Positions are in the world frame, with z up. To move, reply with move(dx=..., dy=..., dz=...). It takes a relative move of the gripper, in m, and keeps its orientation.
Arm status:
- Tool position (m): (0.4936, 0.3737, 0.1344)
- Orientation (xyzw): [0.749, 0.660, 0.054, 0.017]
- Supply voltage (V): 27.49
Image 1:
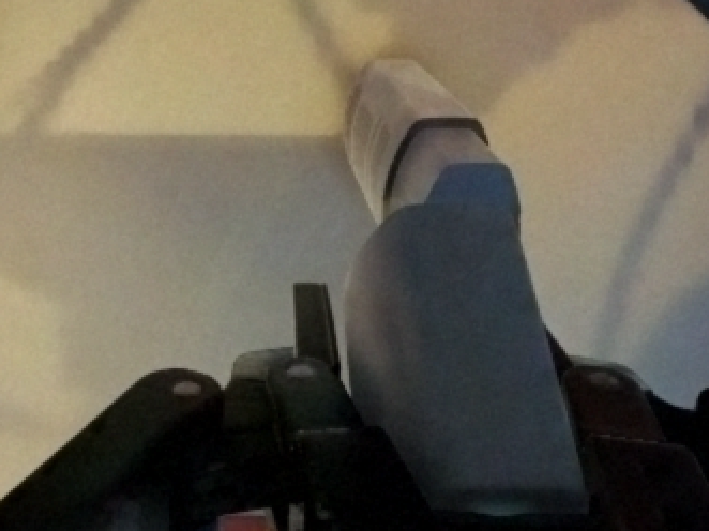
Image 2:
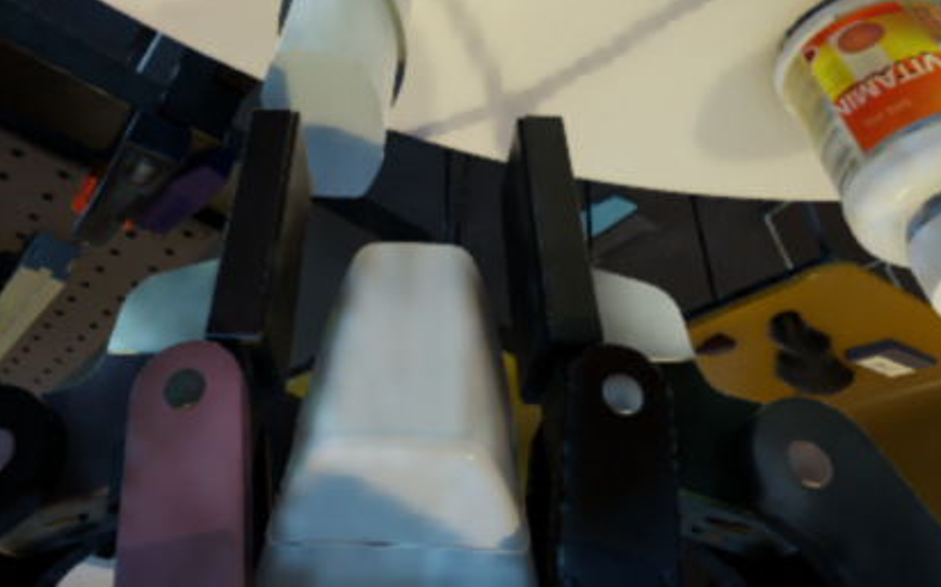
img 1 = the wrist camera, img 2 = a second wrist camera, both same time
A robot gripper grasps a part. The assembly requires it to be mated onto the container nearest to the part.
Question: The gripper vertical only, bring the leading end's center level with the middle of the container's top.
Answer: move(dx=0.0000, dy=0.0000, dz=-0.0421)
